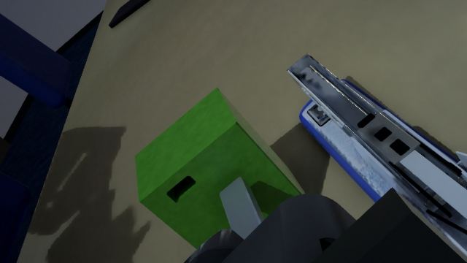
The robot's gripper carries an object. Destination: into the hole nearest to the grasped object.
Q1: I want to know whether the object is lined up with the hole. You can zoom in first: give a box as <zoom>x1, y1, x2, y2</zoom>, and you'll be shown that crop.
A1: <zoom>120, 83, 300, 263</zoom>
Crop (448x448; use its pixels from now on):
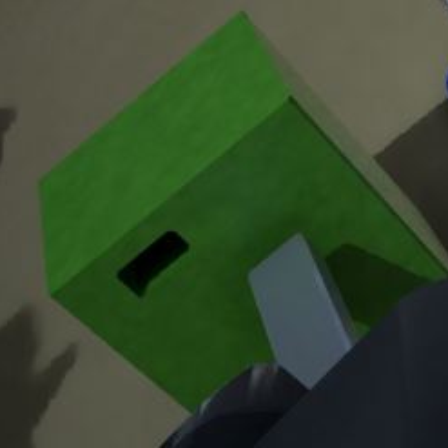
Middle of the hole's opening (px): (155, 263)
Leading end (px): (283, 264)
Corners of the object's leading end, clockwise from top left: (245, 275), (299, 230), (321, 252), (268, 296)
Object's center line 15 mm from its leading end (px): (304, 318)
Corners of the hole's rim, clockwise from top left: (113, 274), (171, 227), (197, 252), (140, 298)
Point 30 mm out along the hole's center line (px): (183, 378)
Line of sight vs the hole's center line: 33°
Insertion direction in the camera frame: [-0.23, -0.43, 0.87]
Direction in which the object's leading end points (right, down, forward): [-0.22, -0.44, 0.87]
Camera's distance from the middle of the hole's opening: 19.0 cm
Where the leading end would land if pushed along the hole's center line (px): (277, 248)
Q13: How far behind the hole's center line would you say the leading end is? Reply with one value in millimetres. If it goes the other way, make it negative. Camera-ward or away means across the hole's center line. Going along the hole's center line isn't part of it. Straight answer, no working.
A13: 5
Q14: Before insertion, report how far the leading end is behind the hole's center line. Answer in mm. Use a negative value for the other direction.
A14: 5
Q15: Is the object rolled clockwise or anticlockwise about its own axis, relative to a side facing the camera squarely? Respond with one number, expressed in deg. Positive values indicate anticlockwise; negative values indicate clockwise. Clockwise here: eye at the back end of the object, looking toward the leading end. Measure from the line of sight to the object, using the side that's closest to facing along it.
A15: 21
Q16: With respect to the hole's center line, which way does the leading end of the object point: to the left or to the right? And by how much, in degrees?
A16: Right, 1°
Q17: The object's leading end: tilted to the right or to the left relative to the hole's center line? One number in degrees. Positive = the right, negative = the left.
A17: 1
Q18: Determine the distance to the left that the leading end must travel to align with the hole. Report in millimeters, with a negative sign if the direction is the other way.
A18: 20
